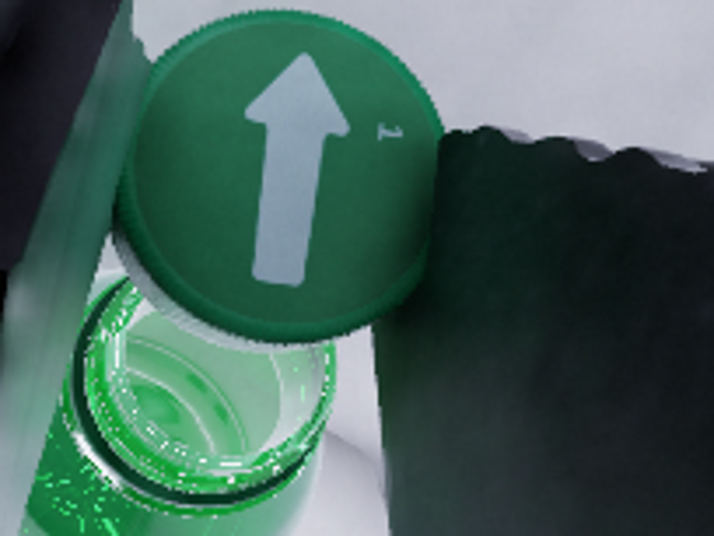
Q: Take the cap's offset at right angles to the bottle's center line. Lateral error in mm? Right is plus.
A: -1 mm

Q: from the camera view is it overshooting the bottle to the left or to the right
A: to the left

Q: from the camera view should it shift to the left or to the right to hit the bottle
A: to the right

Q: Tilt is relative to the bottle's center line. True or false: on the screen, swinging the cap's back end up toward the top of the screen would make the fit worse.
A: False

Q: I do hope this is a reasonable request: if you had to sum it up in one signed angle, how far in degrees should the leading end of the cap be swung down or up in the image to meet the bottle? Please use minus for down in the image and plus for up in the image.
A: -12°

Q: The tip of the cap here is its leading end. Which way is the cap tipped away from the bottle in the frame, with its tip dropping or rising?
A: rising

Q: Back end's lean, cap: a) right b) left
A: b

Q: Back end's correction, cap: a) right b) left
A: a

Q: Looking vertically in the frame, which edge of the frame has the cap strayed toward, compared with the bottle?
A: The top edge

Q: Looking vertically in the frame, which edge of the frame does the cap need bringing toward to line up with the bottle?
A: The bottom edge
